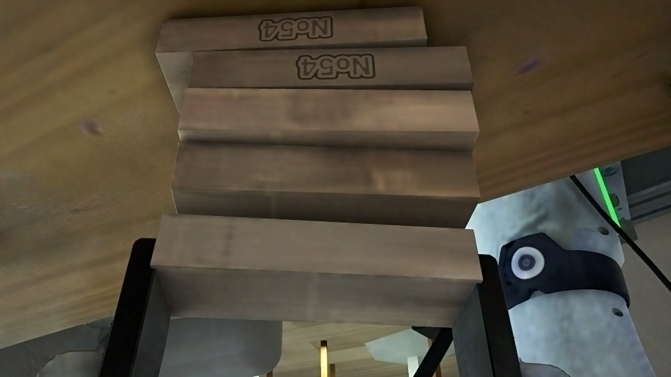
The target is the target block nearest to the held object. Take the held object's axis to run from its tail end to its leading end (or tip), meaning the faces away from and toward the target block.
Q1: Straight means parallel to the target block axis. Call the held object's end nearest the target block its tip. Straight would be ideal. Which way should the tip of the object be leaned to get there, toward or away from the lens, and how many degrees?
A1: Toward the lens, 4°
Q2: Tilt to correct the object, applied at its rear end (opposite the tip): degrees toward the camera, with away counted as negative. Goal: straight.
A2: -4°
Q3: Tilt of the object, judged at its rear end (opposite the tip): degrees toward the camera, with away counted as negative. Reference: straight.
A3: 4°
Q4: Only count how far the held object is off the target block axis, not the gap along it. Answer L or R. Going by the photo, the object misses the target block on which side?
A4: L
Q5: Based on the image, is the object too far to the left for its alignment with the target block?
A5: Yes
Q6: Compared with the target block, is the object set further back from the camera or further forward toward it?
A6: Further back
